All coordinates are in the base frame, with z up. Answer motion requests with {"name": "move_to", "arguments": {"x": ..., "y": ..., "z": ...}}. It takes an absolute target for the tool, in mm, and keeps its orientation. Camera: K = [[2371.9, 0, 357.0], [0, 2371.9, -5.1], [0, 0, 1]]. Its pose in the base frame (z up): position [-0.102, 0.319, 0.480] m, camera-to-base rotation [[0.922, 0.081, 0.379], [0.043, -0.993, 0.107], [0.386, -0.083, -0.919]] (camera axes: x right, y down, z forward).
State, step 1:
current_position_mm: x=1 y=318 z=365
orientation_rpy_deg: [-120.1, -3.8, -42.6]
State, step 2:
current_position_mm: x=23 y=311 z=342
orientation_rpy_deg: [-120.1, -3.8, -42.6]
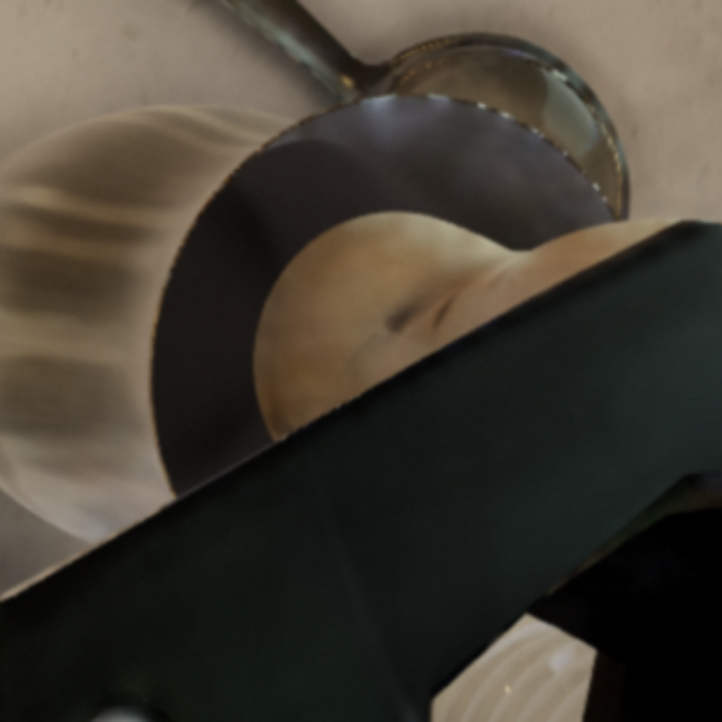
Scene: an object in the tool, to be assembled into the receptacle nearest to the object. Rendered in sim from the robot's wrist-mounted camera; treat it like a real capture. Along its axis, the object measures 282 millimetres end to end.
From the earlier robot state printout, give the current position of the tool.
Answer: x=23 y=311 z=342
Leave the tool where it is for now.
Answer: {"name": "move_to", "arguments": {"x": 23, "y": 311, "z": 342}}
